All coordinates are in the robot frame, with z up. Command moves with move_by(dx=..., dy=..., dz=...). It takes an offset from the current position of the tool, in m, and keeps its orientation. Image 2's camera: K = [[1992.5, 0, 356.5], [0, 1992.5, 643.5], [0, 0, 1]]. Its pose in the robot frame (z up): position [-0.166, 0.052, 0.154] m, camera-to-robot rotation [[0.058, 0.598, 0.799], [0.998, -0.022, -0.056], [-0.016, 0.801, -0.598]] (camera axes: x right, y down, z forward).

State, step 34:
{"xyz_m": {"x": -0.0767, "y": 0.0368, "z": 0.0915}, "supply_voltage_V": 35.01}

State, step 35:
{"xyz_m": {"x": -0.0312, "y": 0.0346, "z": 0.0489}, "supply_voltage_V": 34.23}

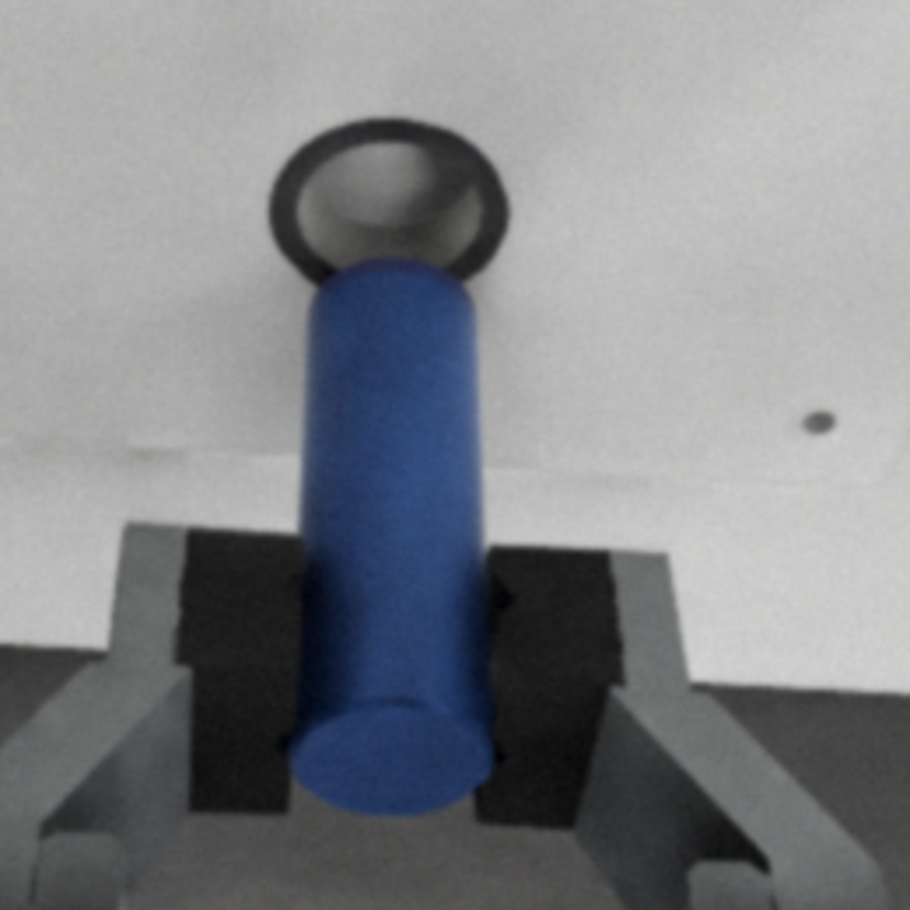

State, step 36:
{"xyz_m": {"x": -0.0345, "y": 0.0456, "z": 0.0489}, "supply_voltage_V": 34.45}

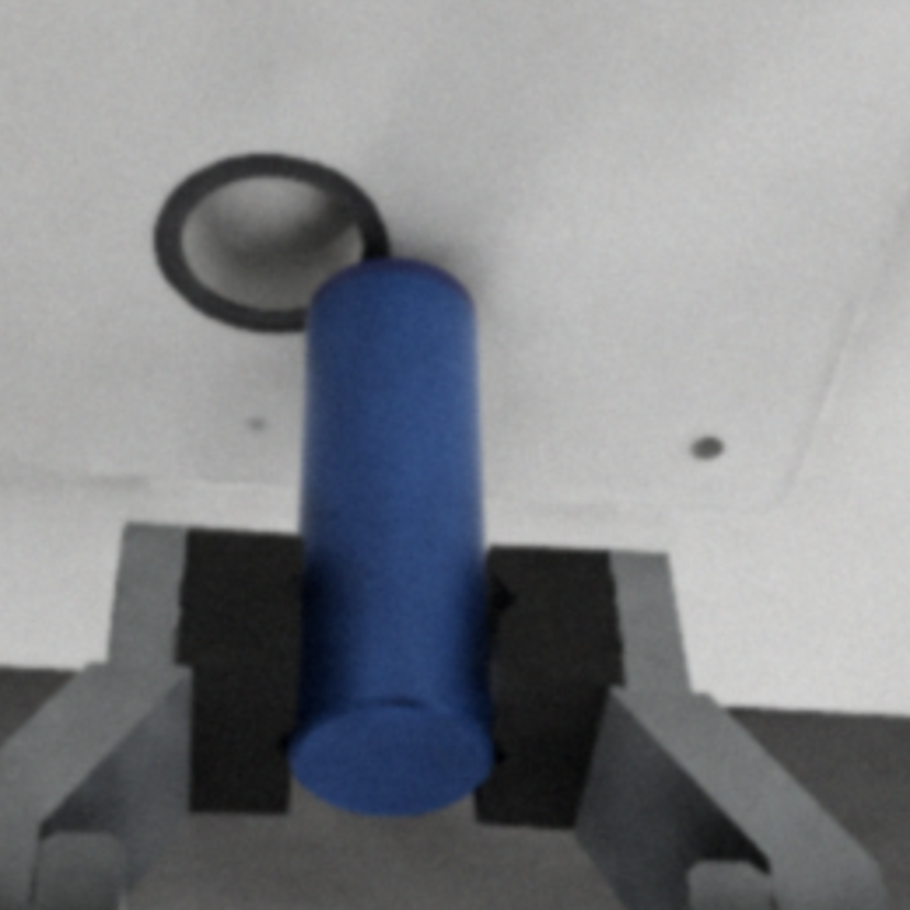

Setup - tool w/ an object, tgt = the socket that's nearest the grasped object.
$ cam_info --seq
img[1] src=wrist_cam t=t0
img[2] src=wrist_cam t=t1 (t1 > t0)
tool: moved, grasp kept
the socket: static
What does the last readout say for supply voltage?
34.45 V
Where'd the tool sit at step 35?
{"x": -0.0312, "y": 0.0346, "z": 0.0489}
